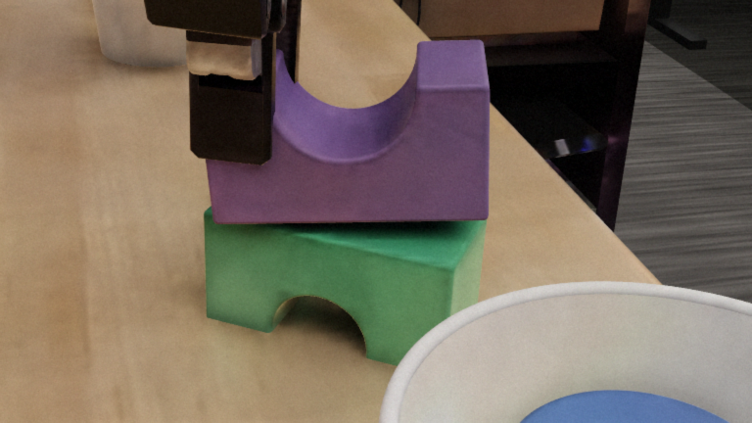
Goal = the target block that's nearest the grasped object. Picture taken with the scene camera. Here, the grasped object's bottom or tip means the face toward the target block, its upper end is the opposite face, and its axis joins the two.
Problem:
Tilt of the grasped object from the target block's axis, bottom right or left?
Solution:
right

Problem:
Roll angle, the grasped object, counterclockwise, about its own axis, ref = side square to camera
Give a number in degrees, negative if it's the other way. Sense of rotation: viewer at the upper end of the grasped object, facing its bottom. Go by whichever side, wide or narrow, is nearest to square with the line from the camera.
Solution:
-5

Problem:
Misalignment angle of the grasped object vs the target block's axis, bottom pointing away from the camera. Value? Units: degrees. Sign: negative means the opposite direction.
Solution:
0

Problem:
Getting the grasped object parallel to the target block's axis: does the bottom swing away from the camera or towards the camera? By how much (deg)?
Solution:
0°

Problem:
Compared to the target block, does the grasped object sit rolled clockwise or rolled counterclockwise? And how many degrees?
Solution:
counterclockwise, 17°

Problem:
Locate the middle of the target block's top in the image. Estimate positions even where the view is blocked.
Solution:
(347, 210)

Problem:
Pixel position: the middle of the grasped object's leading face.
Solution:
(354, 193)

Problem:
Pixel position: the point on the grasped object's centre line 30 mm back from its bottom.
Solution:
(348, 95)

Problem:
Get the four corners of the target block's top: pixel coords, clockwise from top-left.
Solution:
(200, 211), (258, 161), (489, 209), (453, 267)

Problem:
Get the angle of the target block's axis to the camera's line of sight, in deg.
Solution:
63°

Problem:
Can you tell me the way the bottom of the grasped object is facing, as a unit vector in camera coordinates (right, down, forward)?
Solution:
[0.04, 0.88, 0.46]

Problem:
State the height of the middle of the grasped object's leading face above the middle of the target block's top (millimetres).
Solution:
4.9 mm

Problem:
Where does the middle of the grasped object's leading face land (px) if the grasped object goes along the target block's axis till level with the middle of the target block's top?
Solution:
(353, 208)
